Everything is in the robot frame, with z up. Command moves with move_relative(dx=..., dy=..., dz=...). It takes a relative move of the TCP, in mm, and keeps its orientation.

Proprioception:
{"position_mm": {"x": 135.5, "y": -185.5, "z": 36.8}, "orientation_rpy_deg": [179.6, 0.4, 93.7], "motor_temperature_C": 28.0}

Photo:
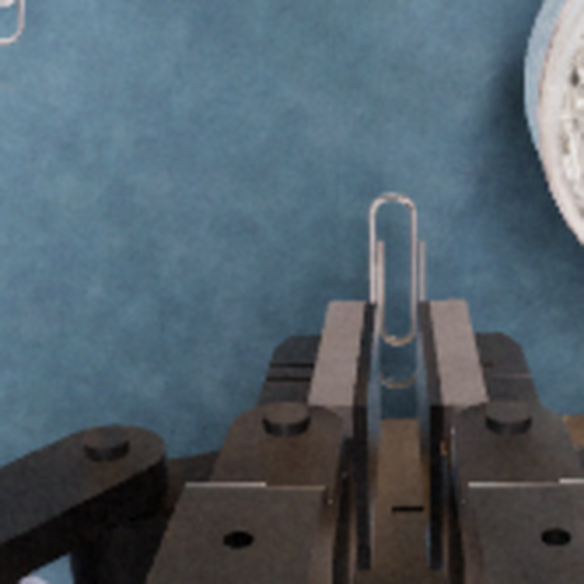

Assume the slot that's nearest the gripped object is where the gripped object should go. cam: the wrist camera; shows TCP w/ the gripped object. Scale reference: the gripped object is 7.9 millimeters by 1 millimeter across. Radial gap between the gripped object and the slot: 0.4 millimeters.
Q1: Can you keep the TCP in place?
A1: move_relative(dx=0.0, dy=0.0, dz=0.0)
